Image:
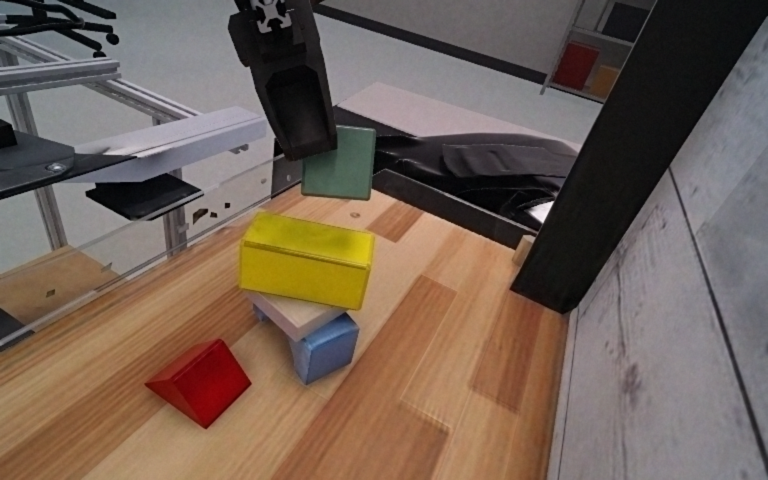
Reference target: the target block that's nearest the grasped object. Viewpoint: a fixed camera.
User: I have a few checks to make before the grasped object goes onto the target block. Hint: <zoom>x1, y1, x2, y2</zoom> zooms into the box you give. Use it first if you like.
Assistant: <zoom>200, 100, 470, 370</zoom>
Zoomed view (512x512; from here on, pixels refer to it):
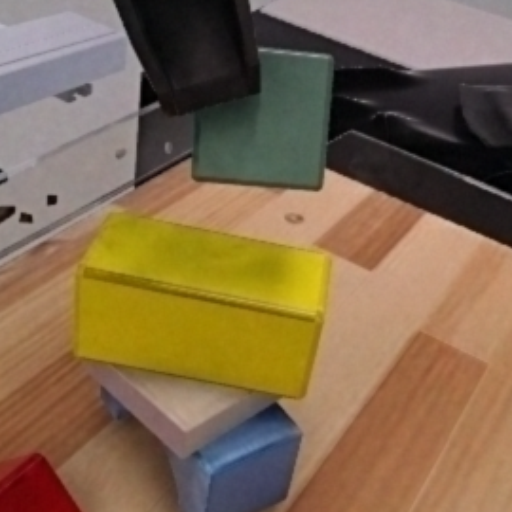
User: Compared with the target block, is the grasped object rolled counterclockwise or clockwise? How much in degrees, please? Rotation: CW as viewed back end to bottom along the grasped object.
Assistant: Counterclockwise, 8°
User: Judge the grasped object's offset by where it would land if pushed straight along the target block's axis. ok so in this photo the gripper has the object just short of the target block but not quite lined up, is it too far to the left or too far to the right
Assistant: too far to the right
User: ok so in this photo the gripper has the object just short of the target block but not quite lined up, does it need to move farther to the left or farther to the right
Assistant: farther to the left
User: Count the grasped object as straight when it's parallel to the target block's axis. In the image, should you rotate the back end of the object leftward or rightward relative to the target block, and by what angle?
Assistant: Rightward, 4°
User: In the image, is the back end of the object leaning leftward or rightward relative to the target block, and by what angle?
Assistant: Leftward, 4°
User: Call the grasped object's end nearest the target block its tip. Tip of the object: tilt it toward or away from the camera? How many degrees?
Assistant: Away, 25°
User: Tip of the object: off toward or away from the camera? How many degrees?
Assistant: Toward, 25°
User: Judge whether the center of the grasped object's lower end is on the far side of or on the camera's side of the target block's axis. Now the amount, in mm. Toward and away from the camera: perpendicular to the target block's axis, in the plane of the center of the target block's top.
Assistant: Far side, 0.7 mm
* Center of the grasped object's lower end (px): [255, 181]
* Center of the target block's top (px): [212, 259]
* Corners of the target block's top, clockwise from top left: [110, 207], [332, 252], [324, 317], [74, 267]
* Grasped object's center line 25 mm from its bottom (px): [262, 73]
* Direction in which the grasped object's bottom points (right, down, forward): [-0.09, 0.98, 0.17]
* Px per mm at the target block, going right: 4.0
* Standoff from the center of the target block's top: 23.6 mm
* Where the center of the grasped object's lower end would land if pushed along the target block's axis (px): [242, 262]
